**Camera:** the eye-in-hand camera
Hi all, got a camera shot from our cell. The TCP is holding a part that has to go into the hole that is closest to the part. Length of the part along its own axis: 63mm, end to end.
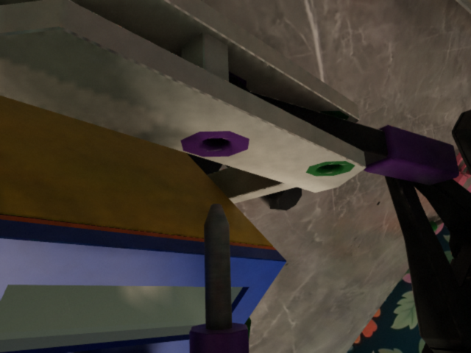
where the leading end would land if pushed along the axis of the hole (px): [214, 142]
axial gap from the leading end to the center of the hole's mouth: 16 mm
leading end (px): [216, 204]
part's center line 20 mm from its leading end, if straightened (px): [217, 290]
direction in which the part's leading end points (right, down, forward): [-0.03, -0.98, 0.17]
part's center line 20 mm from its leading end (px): [218, 290]
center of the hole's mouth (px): [215, 144]

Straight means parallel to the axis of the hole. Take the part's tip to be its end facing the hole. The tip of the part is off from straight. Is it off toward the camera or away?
toward

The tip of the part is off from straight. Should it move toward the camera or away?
away
